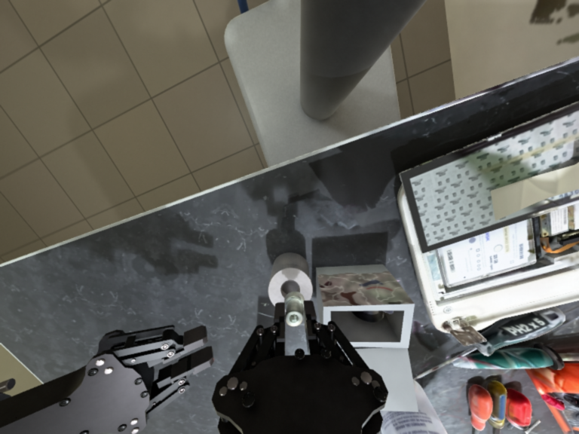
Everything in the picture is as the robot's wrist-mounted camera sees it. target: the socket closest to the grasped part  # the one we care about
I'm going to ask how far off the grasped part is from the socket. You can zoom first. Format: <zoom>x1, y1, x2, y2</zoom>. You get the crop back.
<zoom>230, 250, 330, 350</zoom>
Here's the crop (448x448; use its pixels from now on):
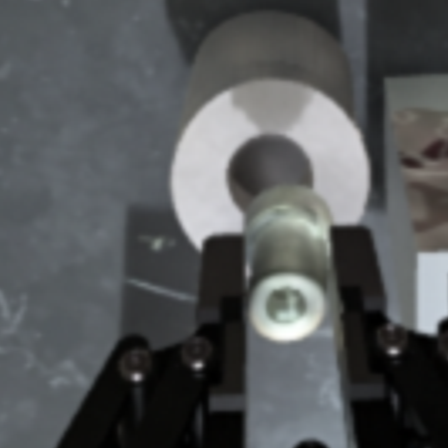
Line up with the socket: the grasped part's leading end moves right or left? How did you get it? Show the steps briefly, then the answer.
Leading end at (288,224), socket at (270,178)
Gap along the axis ≈ 20.5 mm
Pushed straight in, it lands at (282,189)
Its miss has a component of 10.4 px right
Scale that way ≈ 4.07 px/mm
Offset = 10.4 / 4.07 = 2.6 mm
Answer: Left
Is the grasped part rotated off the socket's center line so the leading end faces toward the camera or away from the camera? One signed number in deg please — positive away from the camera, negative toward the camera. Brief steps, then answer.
Leading end at (288,224)
20 mm back along its center line: (295,289)
If it were straight, that would be at (295,267)
The difference has a component of 22.9 px away from the camera
At about 5.09 px/mm, that's 22.9 / 5.09 = 4.5 mm
Its rear end leans asin(4.5 / 20) = 13° that way, so its leading end points toward the camera
Answer: -13
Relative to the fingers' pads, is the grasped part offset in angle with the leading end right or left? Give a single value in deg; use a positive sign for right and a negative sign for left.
-1
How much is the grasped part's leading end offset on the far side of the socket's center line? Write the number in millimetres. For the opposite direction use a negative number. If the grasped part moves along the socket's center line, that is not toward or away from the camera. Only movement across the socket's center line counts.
3.0
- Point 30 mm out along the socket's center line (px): (277,231)
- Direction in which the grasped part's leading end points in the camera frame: [-0.04, -0.21, 0.98]
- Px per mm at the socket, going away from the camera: 4.1
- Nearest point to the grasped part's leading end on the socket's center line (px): (275,212)
